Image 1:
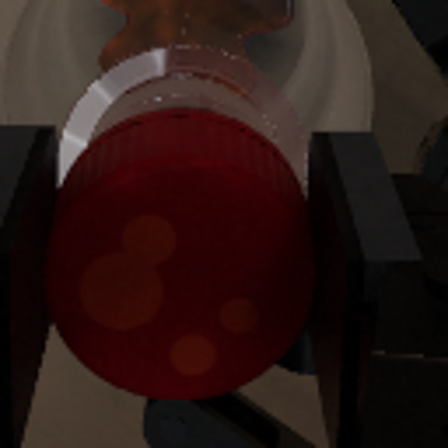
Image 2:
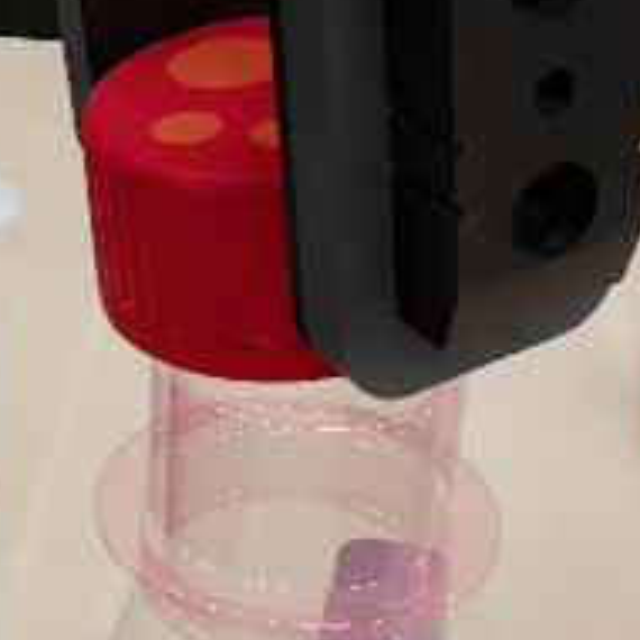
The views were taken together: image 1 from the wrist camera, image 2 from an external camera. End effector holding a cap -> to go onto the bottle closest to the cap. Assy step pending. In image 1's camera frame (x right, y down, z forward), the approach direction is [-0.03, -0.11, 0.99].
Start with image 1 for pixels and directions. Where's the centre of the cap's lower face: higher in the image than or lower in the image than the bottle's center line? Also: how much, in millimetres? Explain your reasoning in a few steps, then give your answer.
Leading end at (180, 226), bottle at (181, 194)
Gap along the axis ≈ 6.6 mm
Pushed straight on, it lands at (180, 213)
Its miss has a component of 18.4 px down in the image
Scale that way ≈ 8.11 px/mm
Offset = 18.4 / 8.11 = 2.3 mm
Final answer: Lower, 2.3 mm
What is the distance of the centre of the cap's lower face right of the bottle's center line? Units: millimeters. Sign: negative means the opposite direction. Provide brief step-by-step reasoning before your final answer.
Leading end at (180, 226), bottle at (181, 194)
Gap along the axis ≈ 6.6 mm
Pushed straight on, it lands at (180, 213)
Its miss has a component of 1.2 px left
Scale that way ≈ 8.34 px/mm
Offset = 1.2 / 8.34 = 0.1 mm
Final answer: -0.1
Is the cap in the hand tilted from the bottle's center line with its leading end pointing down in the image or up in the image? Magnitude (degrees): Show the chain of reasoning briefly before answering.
Leading end at (180, 226)
10 mm back along its center line: (180, 263)
If it were straight, that would be at (181, 248)
The difference has a component of 14.8 px down in the image
At about 8.93 px/mm, that's 14.8 / 8.93 = 1.7 mm
Its back end leans asin(1.7 / 10) = 10° that way, so its leading end points up in the image
Final answer: Up, 10°
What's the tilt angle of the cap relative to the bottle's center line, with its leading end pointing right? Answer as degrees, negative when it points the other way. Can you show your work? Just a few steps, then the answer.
Leading end at (180, 226)
10 mm back along its center line: (180, 263)
If it were straight, that would be at (181, 248)
The difference has a component of 0.7 px left
At about 9.22 px/mm, that's 0.7 / 9.22 = 0.1 mm
Its back end leans asin(0.1 / 10) = 1° that way, so its leading end points right
Final answer: +1
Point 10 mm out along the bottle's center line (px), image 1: (182, 214)
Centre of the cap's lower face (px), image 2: (290, 274)
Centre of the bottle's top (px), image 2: (309, 344)
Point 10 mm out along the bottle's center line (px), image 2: (320, 229)
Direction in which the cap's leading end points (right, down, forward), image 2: [0.10, 0.87, 0.48]
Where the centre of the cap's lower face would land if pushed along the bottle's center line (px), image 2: (283, 349)
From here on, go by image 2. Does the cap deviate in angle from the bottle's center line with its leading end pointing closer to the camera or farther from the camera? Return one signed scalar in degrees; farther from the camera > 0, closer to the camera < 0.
+5
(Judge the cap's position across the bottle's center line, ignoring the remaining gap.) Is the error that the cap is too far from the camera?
No
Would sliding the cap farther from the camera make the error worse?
No
